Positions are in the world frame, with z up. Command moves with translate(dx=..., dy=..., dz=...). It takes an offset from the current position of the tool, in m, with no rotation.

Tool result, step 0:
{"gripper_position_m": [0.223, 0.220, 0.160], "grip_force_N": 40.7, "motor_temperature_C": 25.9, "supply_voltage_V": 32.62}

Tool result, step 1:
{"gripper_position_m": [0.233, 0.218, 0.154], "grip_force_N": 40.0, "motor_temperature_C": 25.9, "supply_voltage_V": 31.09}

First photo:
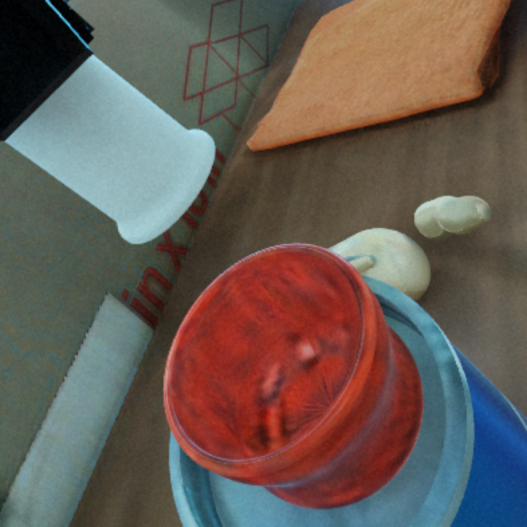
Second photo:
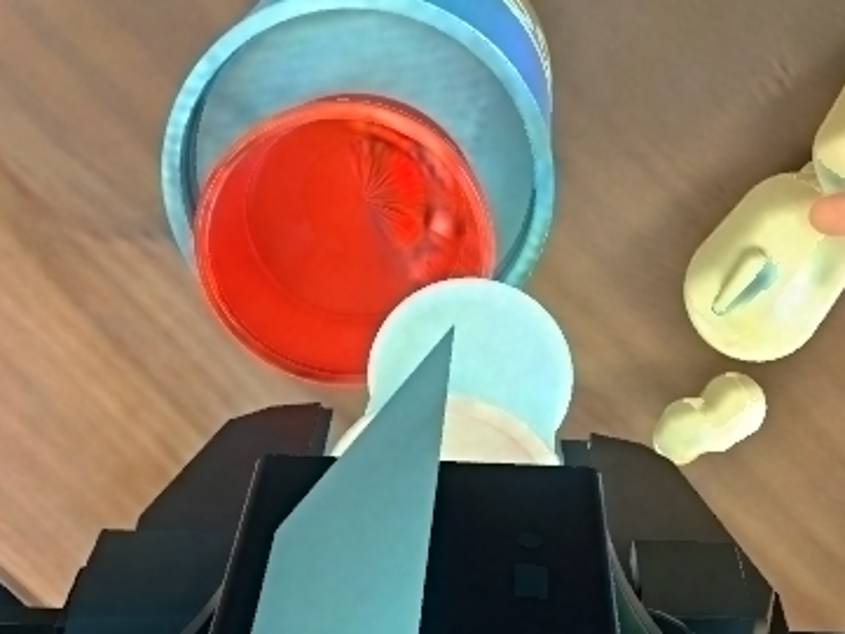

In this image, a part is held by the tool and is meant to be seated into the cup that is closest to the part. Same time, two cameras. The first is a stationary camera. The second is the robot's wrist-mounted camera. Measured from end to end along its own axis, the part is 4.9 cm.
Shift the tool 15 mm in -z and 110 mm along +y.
translate(dx=0.000, dy=0.110, dz=-0.015)
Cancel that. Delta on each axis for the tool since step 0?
[0.010, -0.002, -0.006]
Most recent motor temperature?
25.9 C
